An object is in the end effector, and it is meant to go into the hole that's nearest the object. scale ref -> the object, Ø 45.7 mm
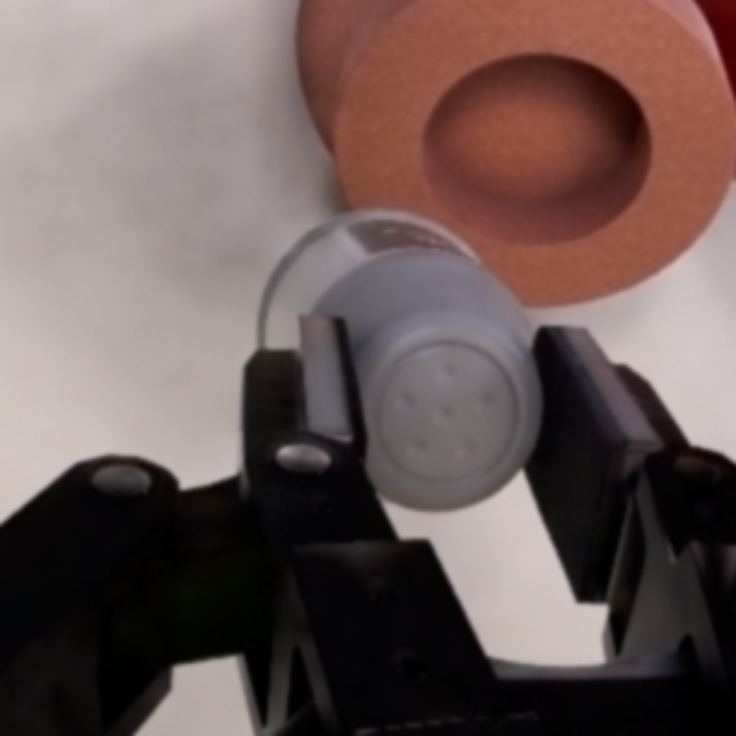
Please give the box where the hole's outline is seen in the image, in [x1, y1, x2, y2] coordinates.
[421, 53, 651, 245]
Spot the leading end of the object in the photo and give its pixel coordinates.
x=377, y=330
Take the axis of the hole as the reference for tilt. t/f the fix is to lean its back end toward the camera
false
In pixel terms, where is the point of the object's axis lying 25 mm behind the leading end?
x=395, y=353
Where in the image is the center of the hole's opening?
x=536, y=154
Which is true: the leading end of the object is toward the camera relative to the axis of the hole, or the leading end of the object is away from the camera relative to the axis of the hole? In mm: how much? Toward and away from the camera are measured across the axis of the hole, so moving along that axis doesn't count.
away, 8.6 mm
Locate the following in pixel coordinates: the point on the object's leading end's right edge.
x=496, y=329
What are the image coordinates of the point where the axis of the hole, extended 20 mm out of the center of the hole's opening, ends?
x=541, y=212
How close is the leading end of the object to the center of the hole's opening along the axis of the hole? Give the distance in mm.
46.3 mm
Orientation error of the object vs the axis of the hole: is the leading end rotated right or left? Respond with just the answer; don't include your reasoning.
left
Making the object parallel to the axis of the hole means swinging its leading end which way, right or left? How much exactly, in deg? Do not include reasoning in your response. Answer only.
right, 11°
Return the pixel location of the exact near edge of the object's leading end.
x=363, y=209
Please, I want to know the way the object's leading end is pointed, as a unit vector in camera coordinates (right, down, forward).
[0.03, -0.17, 0.99]
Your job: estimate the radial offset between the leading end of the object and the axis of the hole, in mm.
32.4 mm
